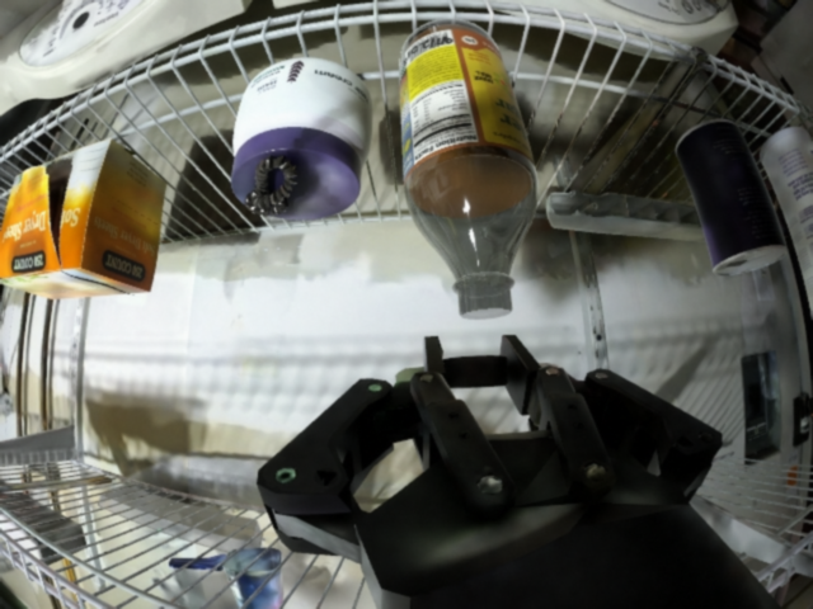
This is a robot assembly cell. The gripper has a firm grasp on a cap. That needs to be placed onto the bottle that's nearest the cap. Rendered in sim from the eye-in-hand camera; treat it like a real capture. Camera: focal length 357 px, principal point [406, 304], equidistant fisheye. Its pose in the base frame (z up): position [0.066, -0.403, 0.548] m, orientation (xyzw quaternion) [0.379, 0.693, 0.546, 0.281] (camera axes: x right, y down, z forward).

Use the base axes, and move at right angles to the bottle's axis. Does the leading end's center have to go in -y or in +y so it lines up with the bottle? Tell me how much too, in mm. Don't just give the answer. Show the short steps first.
Move right ≈ 6.7 mm, along [-0.72, 0.70, 0.00]
Move away from the camera ≈ -1.5 mm, along [0.70, 0.72, 0.00]
y: 6.7 × 0.7 + -1.5 × 0.72 = 3.6 mm
Answer: +y, 3.6 mm

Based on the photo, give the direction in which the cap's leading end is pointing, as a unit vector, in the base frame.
[0.00, 0.01, -1.00]

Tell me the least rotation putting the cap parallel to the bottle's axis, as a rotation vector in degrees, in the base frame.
[-1, 0, 0]

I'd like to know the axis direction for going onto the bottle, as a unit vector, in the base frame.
[0.00, 0.00, -1.00]

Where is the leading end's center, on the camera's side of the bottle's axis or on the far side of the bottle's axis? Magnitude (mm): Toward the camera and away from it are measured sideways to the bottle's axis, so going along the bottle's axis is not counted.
Unclear from this view: probably between 1.0 mm to the camera's side and 11.0 mm to the far side. A closer look or another angle would help.

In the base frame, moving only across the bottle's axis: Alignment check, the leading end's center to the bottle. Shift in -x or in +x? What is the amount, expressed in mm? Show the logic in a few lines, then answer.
Move right ≈ 6.7 mm, along [-0.72, 0.70, 0.00]
Move away from the camera ≈ -1.5 mm, along [0.70, 0.72, 0.00]
x: 6.7 × -0.72 + -1.5 × 0.7 = -5.9 mm
Answer: -x, 5.9 mm

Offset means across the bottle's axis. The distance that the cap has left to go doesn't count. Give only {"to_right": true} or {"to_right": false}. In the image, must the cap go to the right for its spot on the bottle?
{"to_right": true}

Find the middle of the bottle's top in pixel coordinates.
[485, 314]

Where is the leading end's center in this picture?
[473, 359]

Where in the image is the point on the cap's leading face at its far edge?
[474, 362]

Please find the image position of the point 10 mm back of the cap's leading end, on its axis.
[474, 381]

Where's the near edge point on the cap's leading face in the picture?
[473, 355]

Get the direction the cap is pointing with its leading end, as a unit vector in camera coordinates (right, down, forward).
[-0.01, -0.97, 0.25]

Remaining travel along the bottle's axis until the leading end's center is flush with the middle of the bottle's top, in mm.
19.8 mm

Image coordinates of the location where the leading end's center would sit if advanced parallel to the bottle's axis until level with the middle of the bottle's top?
[471, 316]
